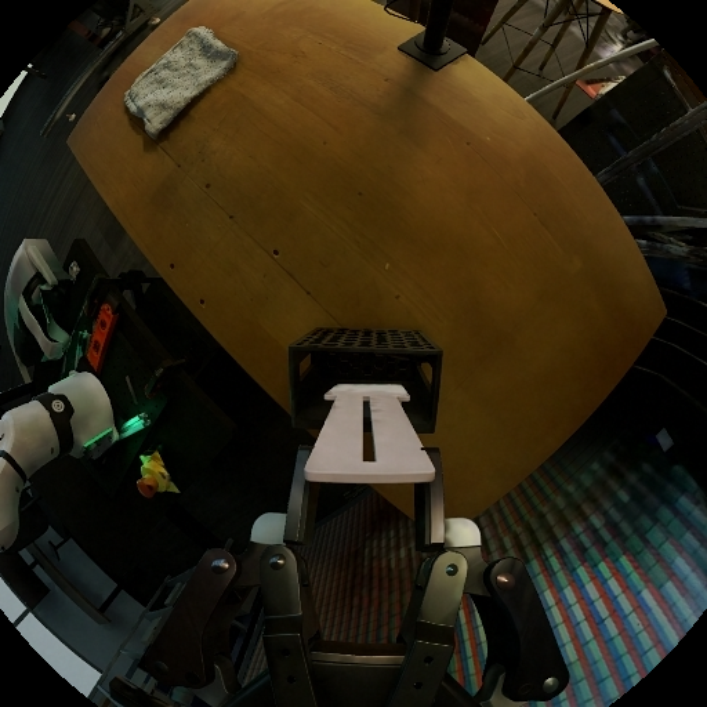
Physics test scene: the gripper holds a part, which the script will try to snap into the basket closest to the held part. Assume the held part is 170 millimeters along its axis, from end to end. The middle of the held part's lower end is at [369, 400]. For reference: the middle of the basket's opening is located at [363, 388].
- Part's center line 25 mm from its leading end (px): [370, 406]
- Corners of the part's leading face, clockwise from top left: [337, 383], [401, 384], [400, 416], [337, 415]
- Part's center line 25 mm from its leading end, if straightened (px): [368, 411]
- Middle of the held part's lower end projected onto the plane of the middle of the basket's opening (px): [369, 398]

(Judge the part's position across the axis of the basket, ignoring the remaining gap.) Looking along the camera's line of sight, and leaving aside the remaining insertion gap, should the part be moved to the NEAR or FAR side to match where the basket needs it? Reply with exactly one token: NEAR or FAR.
NEAR

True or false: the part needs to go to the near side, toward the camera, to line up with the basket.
True

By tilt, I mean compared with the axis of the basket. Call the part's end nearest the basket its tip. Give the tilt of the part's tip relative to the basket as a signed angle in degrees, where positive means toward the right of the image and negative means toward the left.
-2°

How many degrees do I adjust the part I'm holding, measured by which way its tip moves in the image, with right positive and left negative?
2°

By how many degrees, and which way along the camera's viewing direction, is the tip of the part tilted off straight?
10° away from the camera

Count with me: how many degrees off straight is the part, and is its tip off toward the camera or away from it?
10 degrees, away from the camera.

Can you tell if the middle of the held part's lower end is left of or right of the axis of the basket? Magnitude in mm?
Right, 5.9 mm
